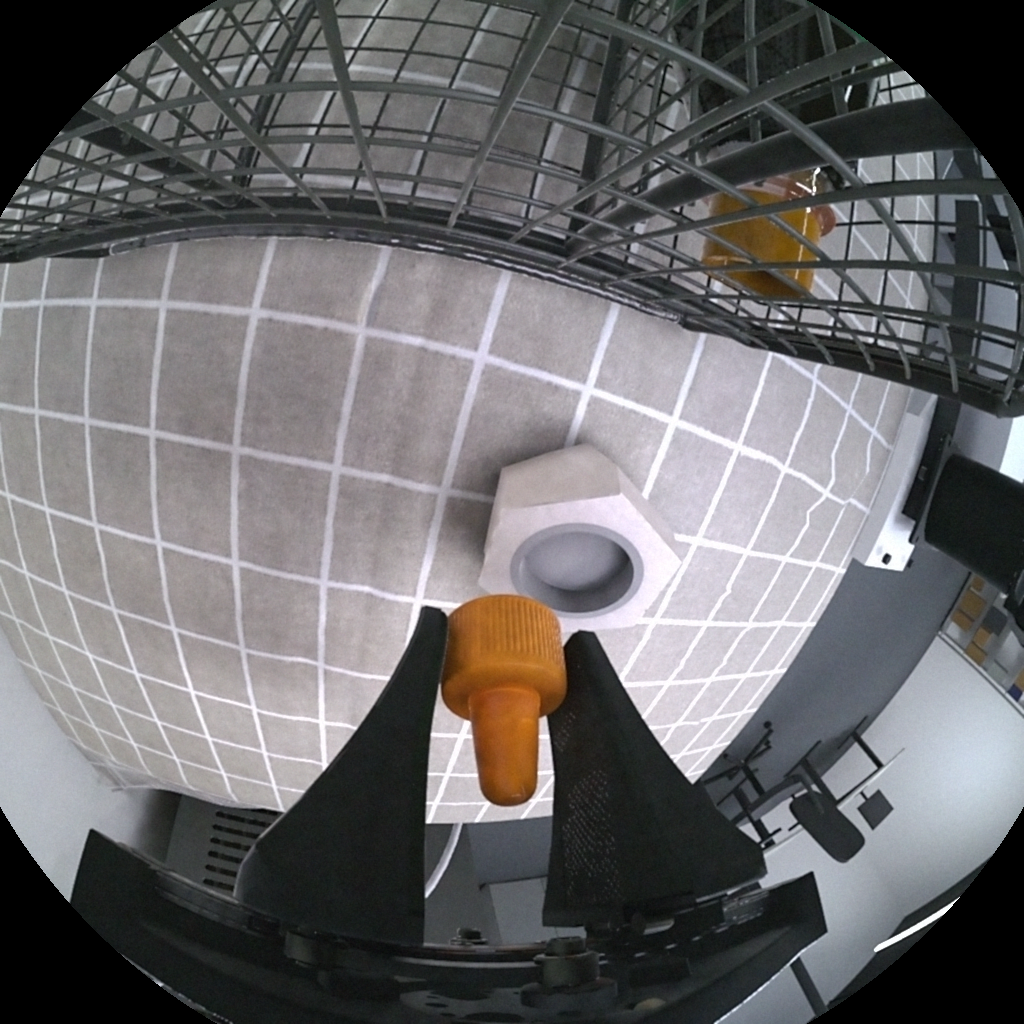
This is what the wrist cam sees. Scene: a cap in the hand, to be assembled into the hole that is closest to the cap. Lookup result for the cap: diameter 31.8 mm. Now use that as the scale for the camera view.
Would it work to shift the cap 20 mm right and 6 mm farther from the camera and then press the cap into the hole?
No. Swing the cap's back end 11° left and 5° farther from the camera, pivoting on its leading end. Then make that move, and slide it straight in.
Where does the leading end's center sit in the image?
[501, 636]
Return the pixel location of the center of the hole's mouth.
[576, 576]
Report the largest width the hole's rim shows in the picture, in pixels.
115
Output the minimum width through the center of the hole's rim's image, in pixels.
81
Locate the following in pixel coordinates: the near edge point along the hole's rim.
[584, 531]
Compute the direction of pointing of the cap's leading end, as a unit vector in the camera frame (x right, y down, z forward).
[-0.06, -0.52, 0.85]
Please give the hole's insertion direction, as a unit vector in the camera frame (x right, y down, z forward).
[0.14, -0.59, 0.80]
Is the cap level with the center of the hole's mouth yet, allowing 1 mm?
No
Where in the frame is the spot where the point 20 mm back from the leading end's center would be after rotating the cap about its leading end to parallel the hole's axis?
[488, 702]
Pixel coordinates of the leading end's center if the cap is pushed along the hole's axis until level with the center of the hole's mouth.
[516, 556]
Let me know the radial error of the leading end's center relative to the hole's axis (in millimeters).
21
